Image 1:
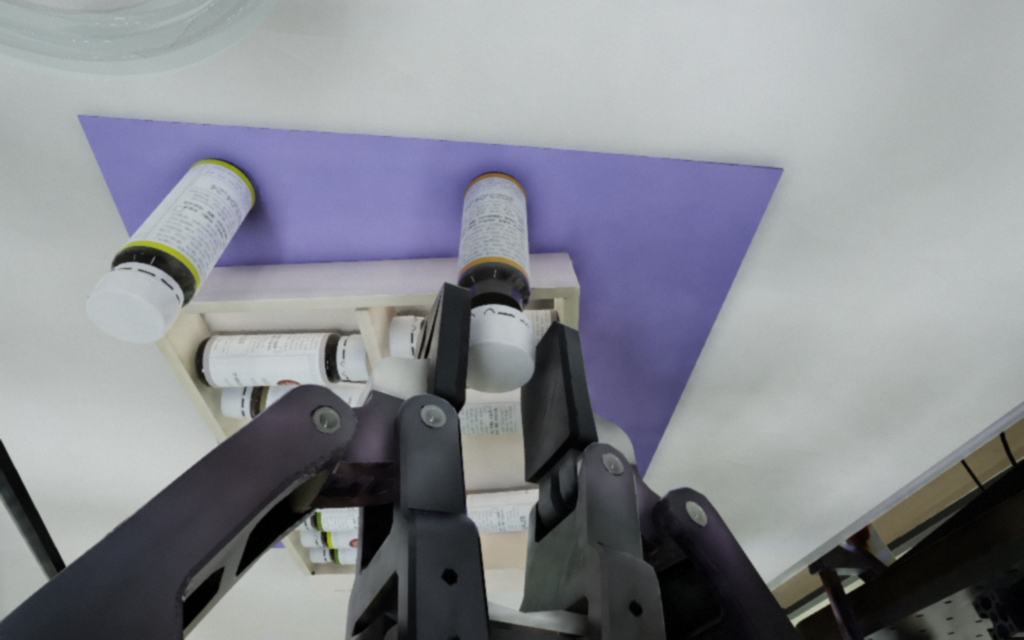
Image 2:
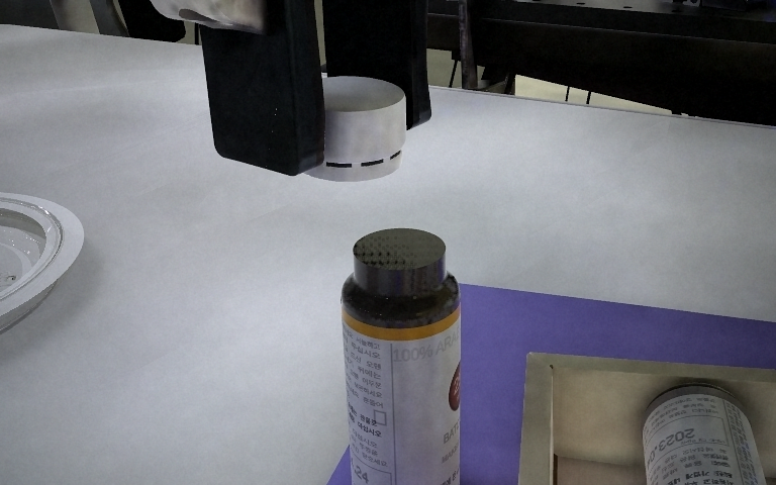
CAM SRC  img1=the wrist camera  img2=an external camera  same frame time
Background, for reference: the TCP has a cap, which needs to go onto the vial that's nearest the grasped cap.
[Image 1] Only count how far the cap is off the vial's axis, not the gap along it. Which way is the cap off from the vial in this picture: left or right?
right
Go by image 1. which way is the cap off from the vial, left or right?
right
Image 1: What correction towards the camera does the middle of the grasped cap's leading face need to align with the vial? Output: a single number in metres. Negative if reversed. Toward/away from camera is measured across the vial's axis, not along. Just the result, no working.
-0.0097
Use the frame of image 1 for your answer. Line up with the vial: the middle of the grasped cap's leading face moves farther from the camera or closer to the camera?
Farther
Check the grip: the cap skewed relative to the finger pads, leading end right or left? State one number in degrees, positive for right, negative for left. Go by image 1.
-1
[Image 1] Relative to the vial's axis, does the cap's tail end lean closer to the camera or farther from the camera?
Farther
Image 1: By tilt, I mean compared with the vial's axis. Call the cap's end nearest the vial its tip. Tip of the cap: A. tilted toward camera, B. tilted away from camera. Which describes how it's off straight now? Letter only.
A
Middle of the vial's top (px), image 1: (492, 315)
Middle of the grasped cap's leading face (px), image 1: (494, 331)
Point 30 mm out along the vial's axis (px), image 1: (491, 389)
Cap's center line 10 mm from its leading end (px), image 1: (494, 358)
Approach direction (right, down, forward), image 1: [-0.01, -0.67, 0.74]
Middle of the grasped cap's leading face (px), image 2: (347, 160)
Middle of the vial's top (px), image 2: (399, 247)
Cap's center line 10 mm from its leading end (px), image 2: (347, 110)
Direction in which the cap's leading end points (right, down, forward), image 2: [-0.02, 0.89, 0.46]
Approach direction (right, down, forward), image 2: [0.04, 0.90, 0.44]
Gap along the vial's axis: 0.0173 m
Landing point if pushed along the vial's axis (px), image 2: (352, 242)
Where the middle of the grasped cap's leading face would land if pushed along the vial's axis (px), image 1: (495, 290)
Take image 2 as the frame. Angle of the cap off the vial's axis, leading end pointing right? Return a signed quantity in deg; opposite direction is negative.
-3
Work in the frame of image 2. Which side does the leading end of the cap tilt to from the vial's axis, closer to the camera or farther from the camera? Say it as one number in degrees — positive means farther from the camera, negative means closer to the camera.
1
